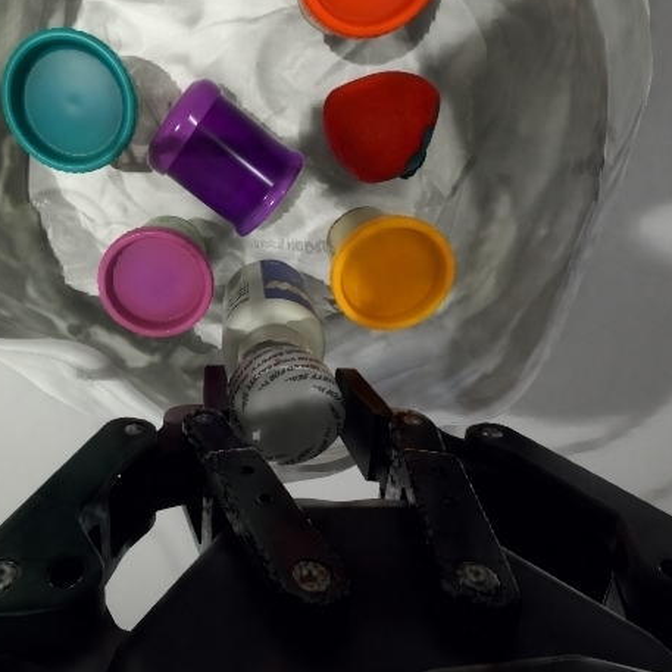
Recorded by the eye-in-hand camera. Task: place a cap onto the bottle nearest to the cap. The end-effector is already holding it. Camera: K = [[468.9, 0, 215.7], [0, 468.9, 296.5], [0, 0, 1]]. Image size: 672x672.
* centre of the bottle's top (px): [277, 375]
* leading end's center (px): [278, 389]
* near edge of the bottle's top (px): [271, 339]
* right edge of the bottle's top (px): [318, 369]
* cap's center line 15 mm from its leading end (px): [285, 414]
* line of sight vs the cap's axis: 34°
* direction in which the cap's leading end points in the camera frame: [-0.03, -0.37, 0.93]
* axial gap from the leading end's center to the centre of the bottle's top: 17.4 mm
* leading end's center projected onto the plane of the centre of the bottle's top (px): [274, 364]
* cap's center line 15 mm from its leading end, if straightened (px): [282, 415]
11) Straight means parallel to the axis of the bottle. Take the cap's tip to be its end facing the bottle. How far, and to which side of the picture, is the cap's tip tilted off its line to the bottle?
4° to the left
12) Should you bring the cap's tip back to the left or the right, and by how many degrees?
The right, 4°
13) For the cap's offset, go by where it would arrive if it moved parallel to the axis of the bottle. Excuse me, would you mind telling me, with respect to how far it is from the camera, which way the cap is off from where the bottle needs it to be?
Too near the camera
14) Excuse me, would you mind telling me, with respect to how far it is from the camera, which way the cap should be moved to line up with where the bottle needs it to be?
Farther from the camera
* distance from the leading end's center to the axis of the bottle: 4.9 mm
